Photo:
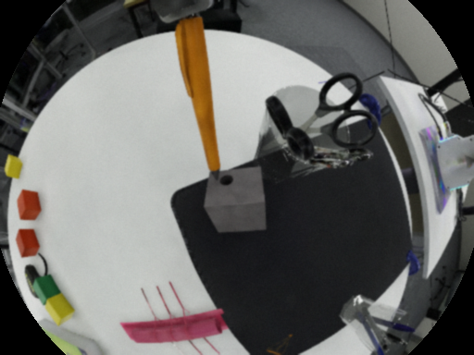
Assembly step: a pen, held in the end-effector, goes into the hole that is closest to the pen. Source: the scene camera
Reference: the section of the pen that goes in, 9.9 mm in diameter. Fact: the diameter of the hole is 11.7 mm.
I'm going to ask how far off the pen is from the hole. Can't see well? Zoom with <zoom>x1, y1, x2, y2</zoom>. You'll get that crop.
<zoom>170, 120, 270, 220</zoom>
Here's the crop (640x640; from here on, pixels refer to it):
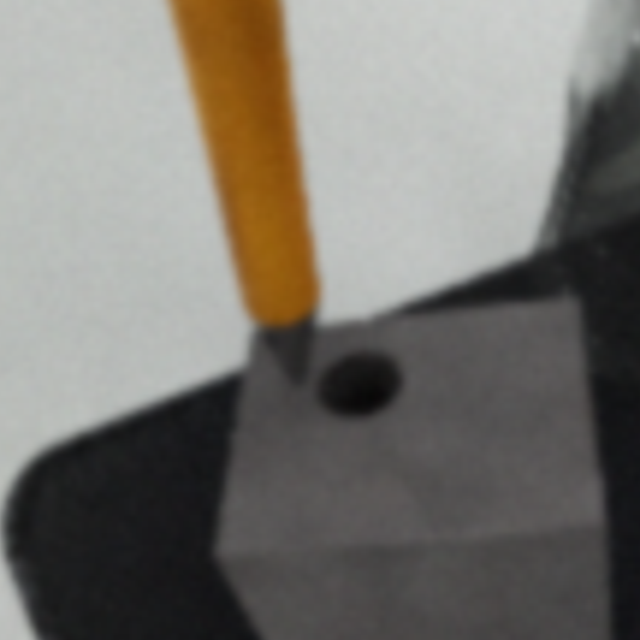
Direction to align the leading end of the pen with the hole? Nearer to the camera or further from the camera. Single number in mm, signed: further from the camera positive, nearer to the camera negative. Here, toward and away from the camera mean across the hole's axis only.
-4
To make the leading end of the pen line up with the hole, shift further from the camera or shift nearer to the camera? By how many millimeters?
4 mm nearer
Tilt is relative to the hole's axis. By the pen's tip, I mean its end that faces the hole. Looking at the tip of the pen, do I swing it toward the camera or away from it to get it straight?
Toward
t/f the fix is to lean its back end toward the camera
false
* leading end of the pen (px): [298, 379]
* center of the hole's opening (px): [359, 384]
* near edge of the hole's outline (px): [370, 414]
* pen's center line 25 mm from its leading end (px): [272, 258]
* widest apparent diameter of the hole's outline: 88 px
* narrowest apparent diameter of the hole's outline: 62 px
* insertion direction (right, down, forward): [0.16, 0.68, 0.71]
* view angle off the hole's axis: 44°
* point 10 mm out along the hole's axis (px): [344, 331]
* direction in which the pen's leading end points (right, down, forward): [0.02, 0.58, 0.82]
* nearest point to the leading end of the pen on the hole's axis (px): [359, 382]
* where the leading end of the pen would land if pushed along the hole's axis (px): [298, 380]
